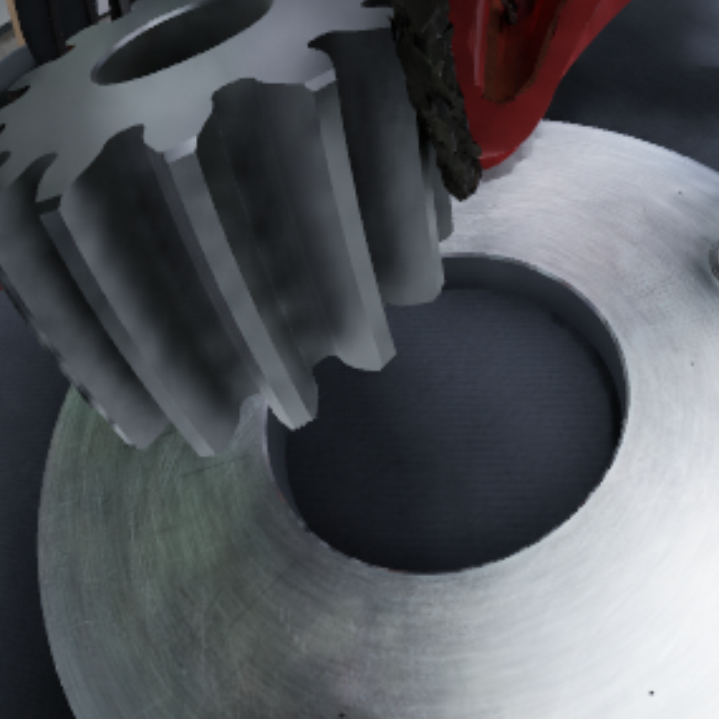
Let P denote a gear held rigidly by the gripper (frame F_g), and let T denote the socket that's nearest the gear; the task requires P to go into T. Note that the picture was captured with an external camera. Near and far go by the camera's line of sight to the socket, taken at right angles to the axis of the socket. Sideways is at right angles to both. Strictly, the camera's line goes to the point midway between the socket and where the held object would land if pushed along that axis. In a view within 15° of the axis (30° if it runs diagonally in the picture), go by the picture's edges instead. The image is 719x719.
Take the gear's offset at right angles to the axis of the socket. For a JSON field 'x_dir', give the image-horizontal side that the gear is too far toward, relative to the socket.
left

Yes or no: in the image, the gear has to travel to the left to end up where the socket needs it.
No
